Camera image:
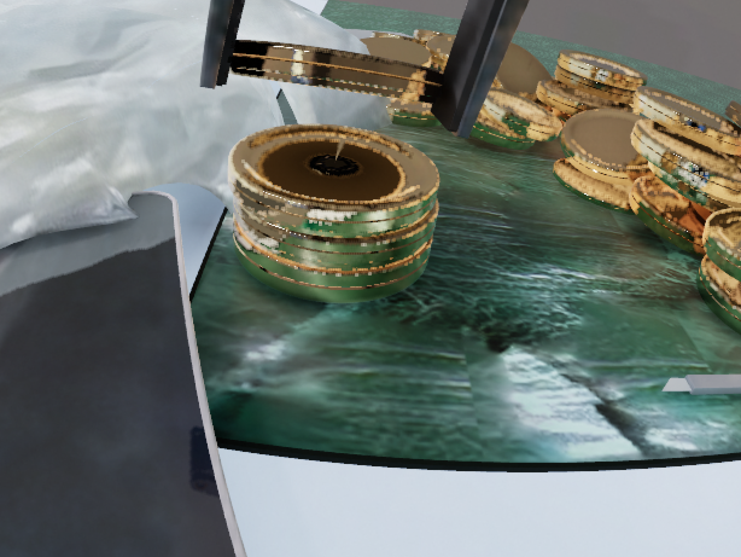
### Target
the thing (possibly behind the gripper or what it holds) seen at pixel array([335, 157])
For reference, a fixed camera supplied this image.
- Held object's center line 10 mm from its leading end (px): [336, 57]
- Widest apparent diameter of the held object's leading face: 210 px
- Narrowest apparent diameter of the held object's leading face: 6 px
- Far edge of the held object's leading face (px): [332, 85]
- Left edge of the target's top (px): [230, 147]
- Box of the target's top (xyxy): [228, 122, 438, 207]
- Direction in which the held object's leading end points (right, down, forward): [-0.18, 0.95, 0.24]
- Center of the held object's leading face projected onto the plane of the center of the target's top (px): [324, 150]
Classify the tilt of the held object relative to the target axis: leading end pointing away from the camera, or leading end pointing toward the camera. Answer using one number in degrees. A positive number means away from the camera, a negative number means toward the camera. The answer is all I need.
-14
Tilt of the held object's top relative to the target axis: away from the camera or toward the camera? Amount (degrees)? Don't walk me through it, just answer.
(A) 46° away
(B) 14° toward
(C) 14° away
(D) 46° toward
C
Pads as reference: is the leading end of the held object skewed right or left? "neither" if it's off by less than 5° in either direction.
neither
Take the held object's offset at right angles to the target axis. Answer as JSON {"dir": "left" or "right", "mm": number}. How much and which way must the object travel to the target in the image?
{"dir": "right", "mm": 4}
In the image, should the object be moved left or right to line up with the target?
Right
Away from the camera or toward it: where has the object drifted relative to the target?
Away from it
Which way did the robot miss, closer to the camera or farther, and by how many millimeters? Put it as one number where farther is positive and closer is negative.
+6 mm
